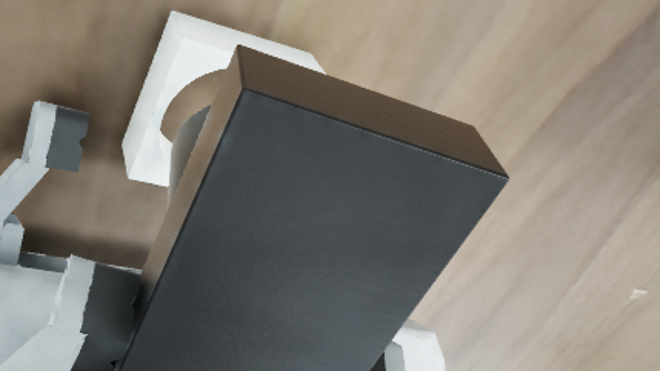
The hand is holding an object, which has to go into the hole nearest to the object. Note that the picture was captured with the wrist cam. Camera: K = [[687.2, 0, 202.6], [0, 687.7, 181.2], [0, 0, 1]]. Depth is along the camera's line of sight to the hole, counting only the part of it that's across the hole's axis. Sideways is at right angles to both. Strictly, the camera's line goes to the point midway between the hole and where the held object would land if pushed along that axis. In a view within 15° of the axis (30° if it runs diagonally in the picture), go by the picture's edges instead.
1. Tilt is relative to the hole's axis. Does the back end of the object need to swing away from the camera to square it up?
Yes

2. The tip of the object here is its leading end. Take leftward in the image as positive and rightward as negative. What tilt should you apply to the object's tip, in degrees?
9°

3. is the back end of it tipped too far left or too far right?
left

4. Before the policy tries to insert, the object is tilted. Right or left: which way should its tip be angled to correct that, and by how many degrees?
Left, 9 degrees

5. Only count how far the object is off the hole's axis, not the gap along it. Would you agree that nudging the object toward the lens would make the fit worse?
Yes
